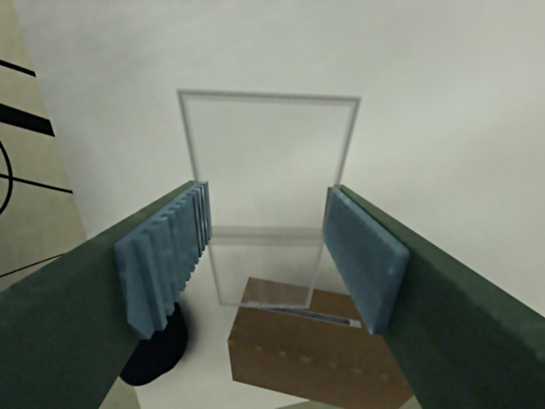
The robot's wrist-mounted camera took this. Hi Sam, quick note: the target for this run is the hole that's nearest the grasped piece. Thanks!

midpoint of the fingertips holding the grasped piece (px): (266, 210)
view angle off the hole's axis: 32°
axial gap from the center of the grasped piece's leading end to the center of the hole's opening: 2 mm
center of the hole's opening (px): (302, 313)
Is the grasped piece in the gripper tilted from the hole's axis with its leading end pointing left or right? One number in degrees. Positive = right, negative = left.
0
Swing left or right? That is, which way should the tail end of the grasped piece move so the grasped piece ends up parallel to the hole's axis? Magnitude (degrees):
0°
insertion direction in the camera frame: [-0.05, 0.85, 0.52]
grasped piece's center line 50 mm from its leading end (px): (265, 242)
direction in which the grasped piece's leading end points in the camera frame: [-0.04, 0.83, 0.56]
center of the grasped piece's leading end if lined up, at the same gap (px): (302, 311)
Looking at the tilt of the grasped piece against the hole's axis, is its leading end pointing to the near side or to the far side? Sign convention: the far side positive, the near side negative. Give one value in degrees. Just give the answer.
2
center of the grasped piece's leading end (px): (264, 306)
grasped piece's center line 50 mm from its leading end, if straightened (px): (267, 239)
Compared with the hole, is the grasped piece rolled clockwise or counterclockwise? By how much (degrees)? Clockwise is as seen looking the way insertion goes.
counterclockwise, 10°
